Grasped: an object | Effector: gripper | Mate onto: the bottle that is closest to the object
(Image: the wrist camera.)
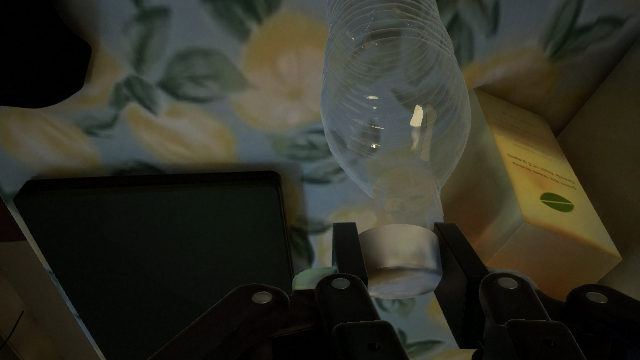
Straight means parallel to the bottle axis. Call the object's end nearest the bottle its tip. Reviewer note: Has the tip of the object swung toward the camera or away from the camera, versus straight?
The tip has swung 19° toward the camera.
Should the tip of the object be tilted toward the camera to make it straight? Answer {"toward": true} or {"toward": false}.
{"toward": false}
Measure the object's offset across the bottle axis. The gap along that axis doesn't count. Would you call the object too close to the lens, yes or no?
Yes
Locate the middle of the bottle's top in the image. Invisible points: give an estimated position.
(409, 214)
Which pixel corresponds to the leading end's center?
(394, 242)
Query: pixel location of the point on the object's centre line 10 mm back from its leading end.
(396, 272)
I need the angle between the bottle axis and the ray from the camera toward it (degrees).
44
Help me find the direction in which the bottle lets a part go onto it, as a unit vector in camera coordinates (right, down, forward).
[0.04, -0.63, 0.77]
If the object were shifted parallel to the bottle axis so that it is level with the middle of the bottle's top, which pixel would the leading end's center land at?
(391, 213)
